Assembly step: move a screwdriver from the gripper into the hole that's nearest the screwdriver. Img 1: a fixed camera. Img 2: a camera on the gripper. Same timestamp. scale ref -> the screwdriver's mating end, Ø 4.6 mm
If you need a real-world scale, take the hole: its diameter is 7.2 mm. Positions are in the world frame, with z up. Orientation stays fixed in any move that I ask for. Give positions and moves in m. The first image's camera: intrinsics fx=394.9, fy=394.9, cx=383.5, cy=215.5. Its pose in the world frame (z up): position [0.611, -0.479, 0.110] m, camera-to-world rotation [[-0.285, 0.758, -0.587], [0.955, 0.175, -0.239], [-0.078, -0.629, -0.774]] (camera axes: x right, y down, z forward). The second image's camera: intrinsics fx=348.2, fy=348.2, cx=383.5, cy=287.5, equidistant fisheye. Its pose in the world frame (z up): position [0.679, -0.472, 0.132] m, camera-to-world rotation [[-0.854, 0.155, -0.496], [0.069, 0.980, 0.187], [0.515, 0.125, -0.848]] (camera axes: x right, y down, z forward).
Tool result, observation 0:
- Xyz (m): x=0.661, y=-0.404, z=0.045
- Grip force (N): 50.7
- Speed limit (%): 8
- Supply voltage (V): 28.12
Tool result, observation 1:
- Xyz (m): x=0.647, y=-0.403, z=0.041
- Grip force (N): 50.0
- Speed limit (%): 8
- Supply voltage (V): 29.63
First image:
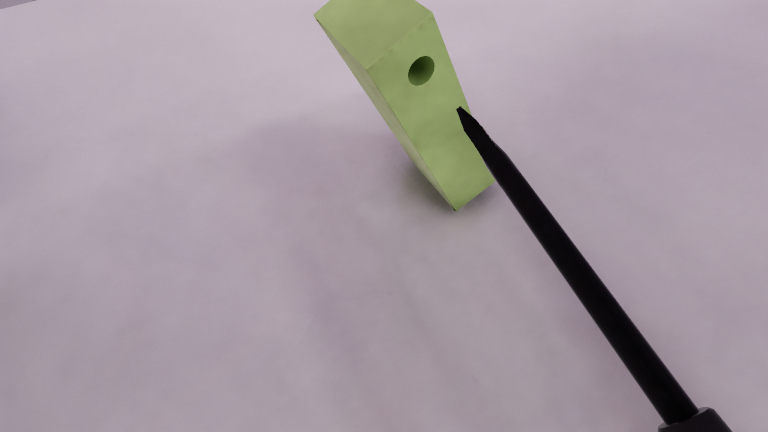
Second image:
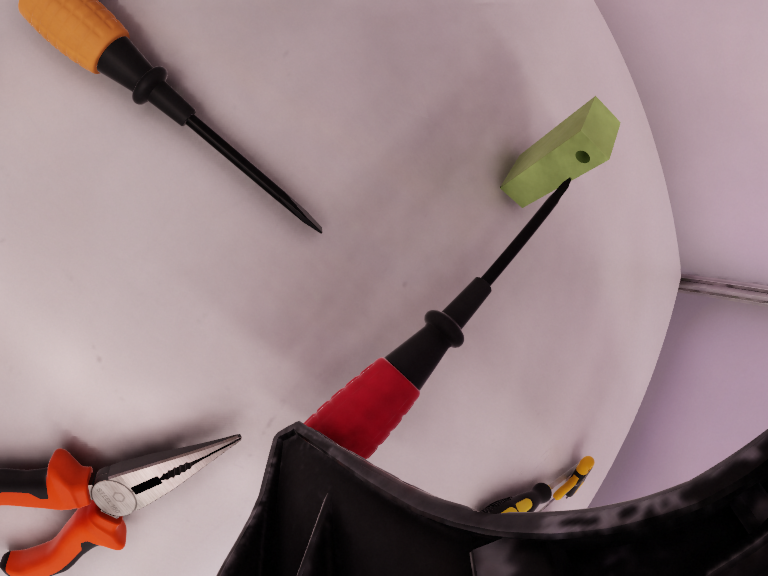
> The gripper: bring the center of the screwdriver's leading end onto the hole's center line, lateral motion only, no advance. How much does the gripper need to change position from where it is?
x=0.001, y=-0.002, z=0.004
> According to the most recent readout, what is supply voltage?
29.63 V
